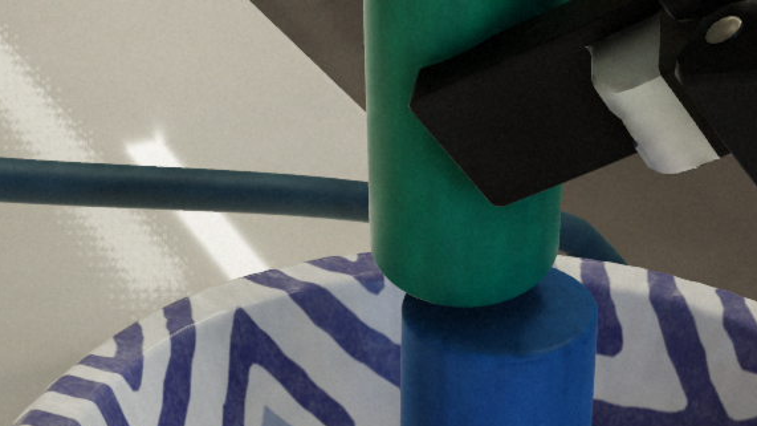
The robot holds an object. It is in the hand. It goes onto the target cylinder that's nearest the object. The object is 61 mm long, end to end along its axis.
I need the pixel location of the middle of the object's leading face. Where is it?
(464, 244)
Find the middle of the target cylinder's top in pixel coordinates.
(499, 303)
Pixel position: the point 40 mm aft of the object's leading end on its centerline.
(467, 31)
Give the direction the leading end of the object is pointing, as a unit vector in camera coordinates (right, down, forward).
[0.00, 0.72, 0.70]
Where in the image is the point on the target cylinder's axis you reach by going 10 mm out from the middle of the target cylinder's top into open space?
(501, 244)
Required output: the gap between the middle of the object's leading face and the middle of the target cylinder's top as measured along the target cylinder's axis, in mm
5.9 mm
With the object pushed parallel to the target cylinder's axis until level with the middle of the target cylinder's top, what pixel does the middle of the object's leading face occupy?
(463, 278)
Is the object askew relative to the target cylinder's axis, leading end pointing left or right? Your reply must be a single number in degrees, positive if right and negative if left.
0
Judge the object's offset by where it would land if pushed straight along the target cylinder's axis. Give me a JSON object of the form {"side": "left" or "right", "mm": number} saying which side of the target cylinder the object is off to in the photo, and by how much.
{"side": "left", "mm": 5.5}
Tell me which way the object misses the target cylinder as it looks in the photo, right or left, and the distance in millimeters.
Left, 5.5 millimeters
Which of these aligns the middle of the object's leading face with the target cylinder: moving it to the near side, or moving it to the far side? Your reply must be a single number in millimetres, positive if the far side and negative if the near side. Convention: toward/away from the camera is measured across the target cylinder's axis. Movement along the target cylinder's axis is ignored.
-7.0
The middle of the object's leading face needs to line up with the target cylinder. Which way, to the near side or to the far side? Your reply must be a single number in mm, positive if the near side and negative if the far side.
+7.0
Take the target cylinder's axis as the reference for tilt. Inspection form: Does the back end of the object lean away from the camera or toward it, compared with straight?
The back end leans 14° toward the camera.
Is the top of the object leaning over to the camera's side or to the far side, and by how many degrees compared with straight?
To the camera's side, 14 degrees.
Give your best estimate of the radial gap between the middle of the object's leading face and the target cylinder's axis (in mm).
8.9 mm
